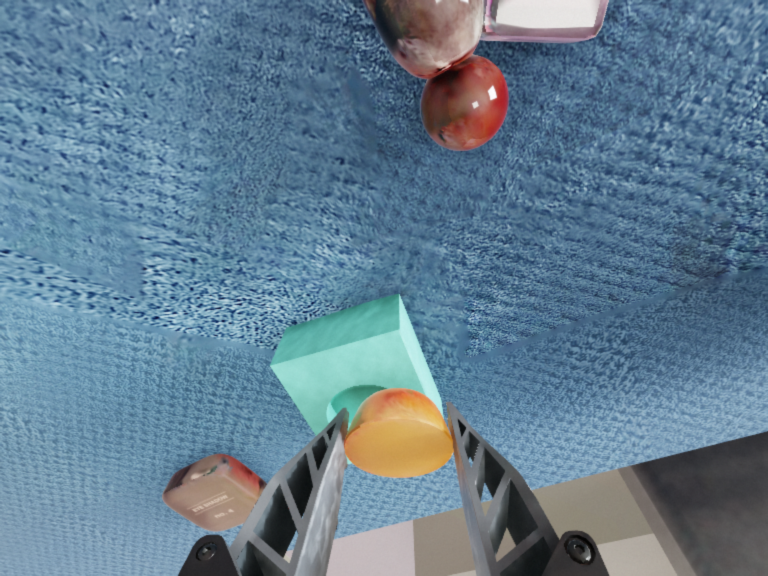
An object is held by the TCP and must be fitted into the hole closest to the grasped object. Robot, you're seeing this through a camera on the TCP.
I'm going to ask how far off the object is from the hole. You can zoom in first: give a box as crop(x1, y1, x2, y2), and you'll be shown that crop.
crop(280, 250, 530, 500)
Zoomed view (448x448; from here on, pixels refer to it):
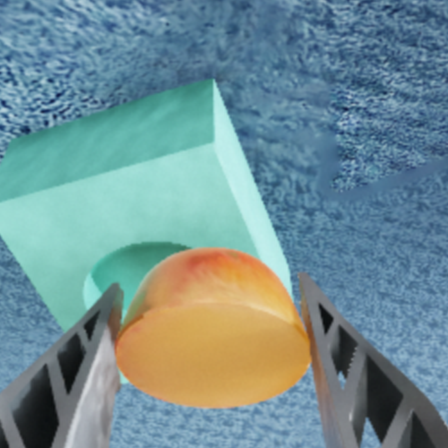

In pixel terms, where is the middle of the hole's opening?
[159, 298]

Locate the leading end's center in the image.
[211, 289]

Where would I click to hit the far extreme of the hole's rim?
[158, 348]

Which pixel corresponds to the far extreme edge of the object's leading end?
[208, 329]

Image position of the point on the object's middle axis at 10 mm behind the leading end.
[212, 330]

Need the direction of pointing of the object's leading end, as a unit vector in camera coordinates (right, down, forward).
[0.02, -0.60, 0.80]

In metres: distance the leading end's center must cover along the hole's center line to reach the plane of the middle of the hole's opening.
0.0135 m

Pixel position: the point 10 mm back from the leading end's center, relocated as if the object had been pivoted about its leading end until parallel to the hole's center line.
[212, 326]

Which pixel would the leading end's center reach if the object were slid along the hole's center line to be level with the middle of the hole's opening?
[211, 245]

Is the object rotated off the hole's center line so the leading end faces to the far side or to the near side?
Near side

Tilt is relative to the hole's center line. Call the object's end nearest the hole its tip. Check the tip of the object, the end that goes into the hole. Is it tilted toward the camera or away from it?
Toward the camera

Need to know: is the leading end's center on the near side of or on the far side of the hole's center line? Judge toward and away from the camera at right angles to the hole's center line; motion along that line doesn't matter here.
Near side

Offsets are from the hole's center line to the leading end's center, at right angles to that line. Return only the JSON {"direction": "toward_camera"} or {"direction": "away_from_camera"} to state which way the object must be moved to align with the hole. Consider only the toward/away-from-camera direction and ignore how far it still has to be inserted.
{"direction": "away_from_camera"}
